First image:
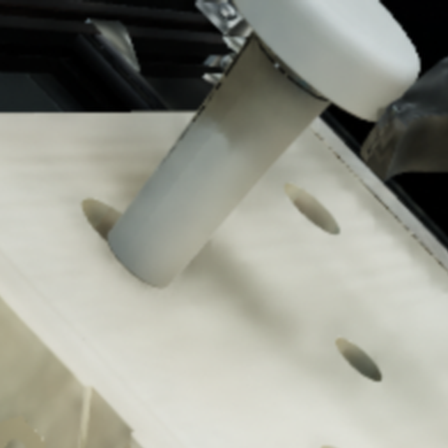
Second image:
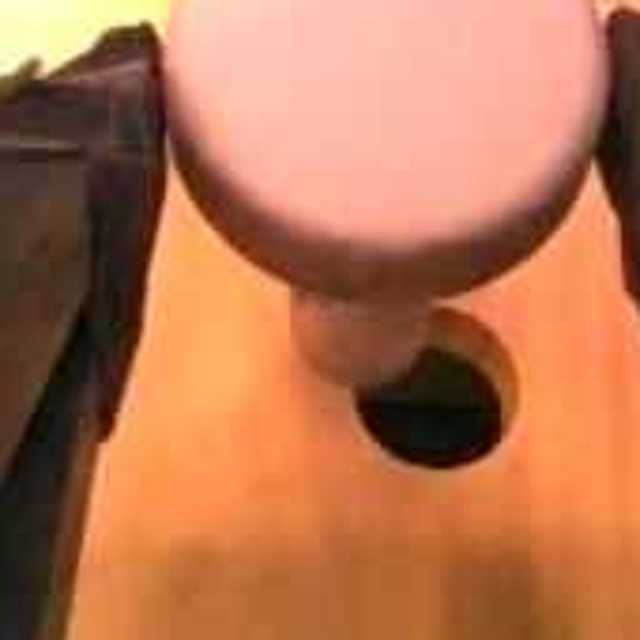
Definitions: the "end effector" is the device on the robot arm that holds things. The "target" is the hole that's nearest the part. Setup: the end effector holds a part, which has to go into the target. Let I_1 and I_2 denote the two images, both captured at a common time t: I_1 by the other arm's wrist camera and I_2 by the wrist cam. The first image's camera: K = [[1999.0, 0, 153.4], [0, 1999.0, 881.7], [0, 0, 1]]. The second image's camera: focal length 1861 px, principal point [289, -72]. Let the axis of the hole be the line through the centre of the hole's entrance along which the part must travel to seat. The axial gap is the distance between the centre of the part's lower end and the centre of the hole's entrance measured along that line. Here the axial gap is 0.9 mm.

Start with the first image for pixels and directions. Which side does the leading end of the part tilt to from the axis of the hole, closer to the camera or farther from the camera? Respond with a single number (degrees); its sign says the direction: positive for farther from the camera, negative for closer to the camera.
1

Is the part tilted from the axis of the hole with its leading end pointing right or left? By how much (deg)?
0°

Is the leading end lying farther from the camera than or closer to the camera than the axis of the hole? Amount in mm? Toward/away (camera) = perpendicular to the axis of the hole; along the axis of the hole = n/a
8 mm closer

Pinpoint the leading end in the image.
[137, 261]

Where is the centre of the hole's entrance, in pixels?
[119, 231]

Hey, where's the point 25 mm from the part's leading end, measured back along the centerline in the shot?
[226, 148]

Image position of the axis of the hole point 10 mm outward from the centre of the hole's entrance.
[152, 187]

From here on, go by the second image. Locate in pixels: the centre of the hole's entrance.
[436, 385]

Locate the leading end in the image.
[357, 322]

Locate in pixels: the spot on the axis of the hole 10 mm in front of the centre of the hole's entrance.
[445, 350]

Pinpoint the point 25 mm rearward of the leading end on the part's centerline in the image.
[369, 215]

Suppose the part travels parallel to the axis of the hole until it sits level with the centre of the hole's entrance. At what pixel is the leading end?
[357, 325]

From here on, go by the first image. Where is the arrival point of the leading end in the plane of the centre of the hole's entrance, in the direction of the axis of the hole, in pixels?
[134, 264]

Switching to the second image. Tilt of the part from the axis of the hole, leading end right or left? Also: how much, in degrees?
1° right
